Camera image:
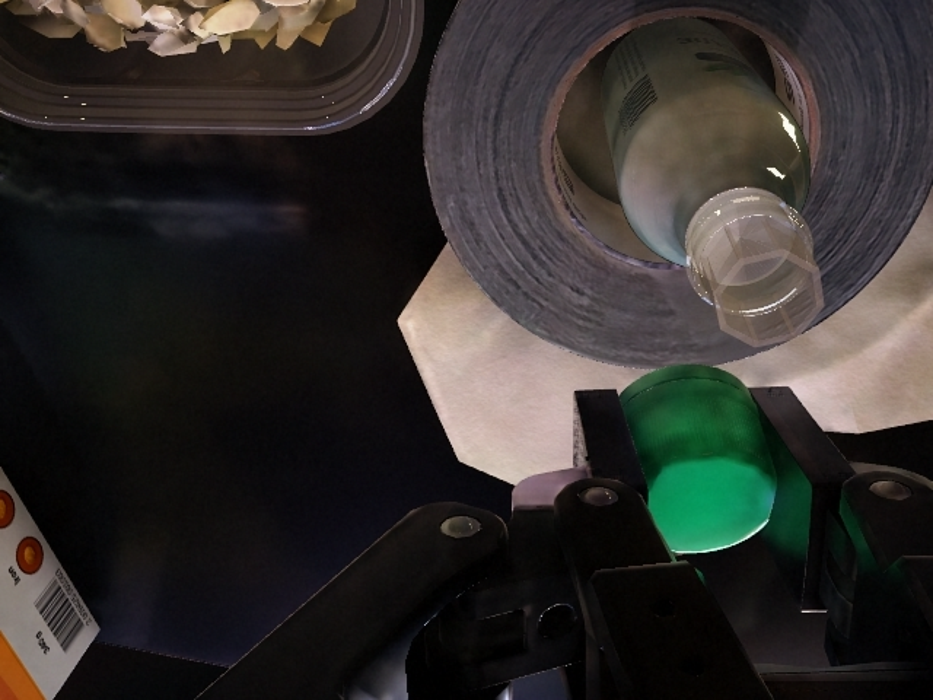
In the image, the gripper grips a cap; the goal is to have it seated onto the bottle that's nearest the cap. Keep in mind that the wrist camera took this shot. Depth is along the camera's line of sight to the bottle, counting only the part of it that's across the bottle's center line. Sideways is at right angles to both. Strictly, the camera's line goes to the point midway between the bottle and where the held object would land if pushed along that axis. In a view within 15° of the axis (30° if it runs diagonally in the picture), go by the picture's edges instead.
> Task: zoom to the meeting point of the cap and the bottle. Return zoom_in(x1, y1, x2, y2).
zoom_in(383, 90, 933, 640)
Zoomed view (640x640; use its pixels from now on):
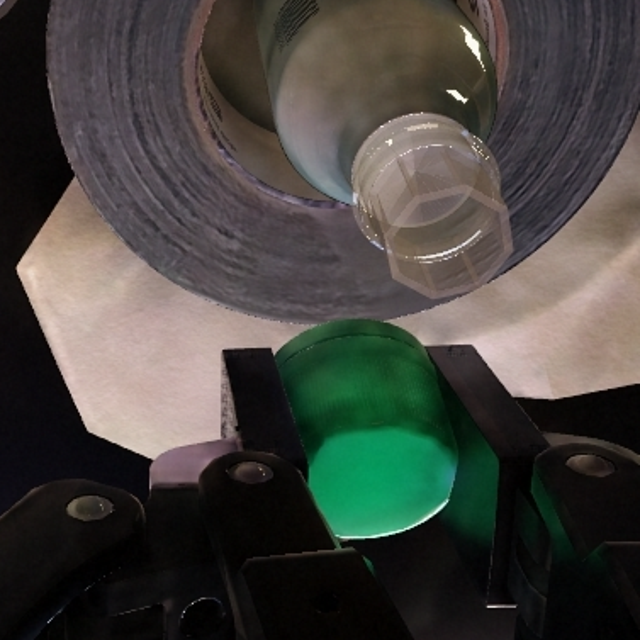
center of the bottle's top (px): (448, 243)
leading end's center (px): (346, 379)
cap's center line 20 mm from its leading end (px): (369, 482)
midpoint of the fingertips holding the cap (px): (342, 403)
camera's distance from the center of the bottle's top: 18.6 cm
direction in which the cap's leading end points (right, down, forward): [0.02, -0.65, 0.76]
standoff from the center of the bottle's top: 22 mm
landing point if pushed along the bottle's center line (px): (329, 306)

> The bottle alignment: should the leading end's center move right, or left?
right

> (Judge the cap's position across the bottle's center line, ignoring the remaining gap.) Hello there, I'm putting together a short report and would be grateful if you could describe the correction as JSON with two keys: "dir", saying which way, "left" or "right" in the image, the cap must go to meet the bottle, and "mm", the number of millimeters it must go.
{"dir": "right", "mm": 21}

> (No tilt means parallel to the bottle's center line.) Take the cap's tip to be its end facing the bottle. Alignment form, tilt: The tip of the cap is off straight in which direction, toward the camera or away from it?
The tip is off straight by 11.3° toward the camera.

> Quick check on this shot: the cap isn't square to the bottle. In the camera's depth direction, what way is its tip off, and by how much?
Toward the camera, 11.3°

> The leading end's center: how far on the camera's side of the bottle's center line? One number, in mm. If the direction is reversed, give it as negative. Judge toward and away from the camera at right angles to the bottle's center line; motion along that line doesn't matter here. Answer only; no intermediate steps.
-4
